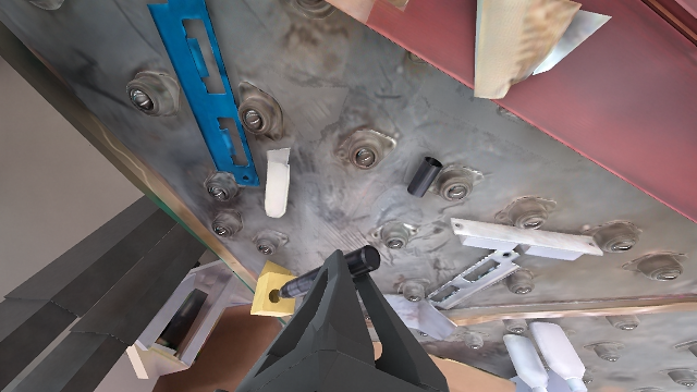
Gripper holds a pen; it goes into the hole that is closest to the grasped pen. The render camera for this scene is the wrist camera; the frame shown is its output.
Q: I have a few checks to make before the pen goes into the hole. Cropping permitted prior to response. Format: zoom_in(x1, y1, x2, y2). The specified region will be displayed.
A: zoom_in(220, 240, 330, 350)
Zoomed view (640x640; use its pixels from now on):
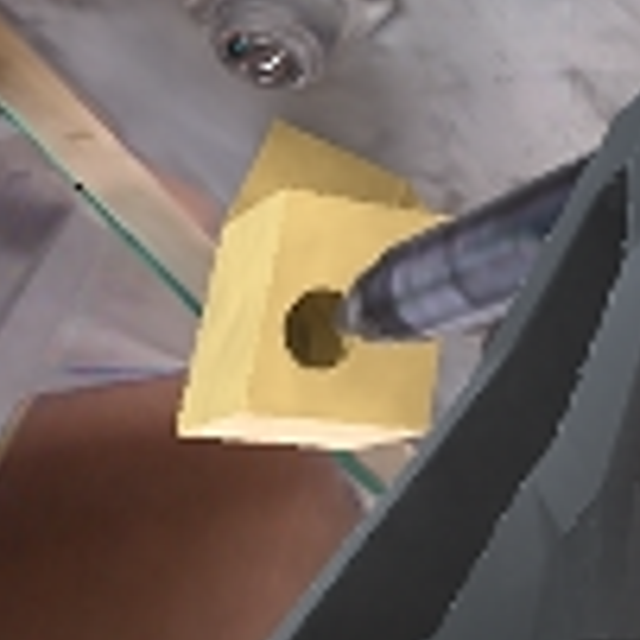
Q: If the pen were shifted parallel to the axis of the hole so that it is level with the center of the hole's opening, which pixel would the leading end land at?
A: (304, 334)
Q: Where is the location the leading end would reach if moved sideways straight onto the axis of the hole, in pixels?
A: (357, 314)
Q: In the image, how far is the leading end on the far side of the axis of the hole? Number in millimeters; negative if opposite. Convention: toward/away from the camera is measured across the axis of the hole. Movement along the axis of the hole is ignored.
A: -3
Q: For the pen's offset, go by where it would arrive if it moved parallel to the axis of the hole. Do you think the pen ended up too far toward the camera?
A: Yes
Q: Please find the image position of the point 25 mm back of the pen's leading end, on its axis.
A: (399, 296)
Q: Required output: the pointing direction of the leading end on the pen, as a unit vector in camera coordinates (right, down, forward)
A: [-0.58, 0.45, 0.68]
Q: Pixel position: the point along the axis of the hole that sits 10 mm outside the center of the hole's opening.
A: (343, 319)
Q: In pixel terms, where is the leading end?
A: (340, 320)
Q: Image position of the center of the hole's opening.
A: (322, 328)
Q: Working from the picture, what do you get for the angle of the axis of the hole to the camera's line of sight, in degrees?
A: 21
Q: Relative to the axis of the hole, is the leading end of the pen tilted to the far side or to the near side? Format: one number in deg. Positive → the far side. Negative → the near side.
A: 0
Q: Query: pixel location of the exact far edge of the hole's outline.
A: (357, 314)
